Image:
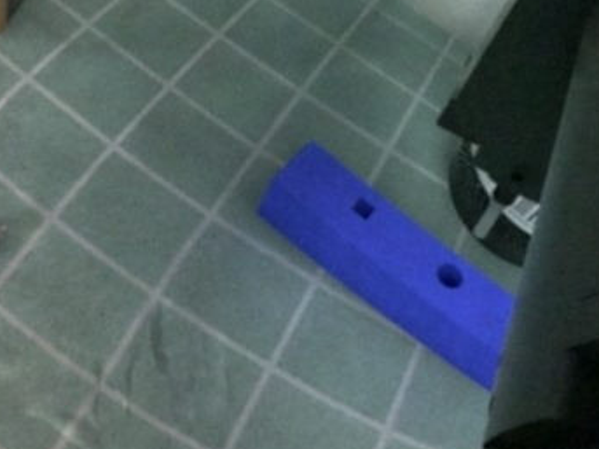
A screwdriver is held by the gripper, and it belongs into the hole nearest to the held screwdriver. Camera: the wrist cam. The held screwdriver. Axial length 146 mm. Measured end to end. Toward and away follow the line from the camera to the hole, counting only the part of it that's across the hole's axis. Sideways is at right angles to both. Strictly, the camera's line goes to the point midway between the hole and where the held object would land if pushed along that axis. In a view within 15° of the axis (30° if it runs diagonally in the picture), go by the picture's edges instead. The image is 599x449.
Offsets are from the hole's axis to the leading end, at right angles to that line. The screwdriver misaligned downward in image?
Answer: No

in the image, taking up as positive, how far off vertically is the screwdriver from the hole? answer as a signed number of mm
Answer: +3.6 mm

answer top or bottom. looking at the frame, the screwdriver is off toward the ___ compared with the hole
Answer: top

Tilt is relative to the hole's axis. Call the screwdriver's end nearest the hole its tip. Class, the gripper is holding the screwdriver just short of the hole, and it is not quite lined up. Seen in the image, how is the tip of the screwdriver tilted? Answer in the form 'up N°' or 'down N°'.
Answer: down 11°

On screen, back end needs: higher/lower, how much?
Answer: Lower, 11°

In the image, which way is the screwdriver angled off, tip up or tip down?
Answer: Tip down

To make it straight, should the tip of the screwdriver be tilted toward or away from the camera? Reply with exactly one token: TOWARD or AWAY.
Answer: AWAY

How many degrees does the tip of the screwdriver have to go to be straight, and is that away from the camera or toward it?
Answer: 17°, away from the camera

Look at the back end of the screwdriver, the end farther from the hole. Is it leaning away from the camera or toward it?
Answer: Away

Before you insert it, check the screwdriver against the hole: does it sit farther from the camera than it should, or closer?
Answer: Closer
